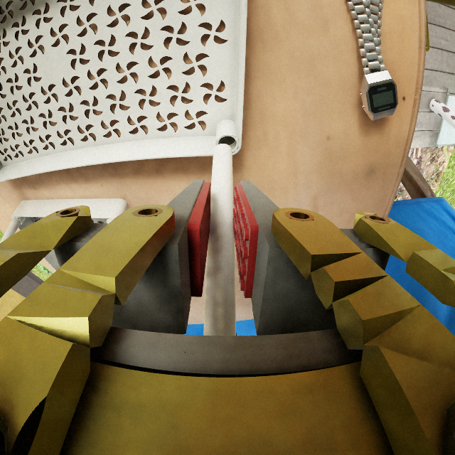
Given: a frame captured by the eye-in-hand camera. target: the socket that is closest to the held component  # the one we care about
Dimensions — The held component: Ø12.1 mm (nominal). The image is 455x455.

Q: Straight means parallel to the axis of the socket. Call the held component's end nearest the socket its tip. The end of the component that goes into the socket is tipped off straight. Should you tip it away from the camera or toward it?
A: away

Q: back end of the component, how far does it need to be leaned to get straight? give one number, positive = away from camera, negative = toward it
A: -3°

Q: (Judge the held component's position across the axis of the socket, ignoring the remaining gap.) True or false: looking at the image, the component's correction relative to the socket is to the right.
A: True

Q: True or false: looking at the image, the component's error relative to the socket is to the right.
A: False

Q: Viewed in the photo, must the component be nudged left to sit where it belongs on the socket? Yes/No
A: No
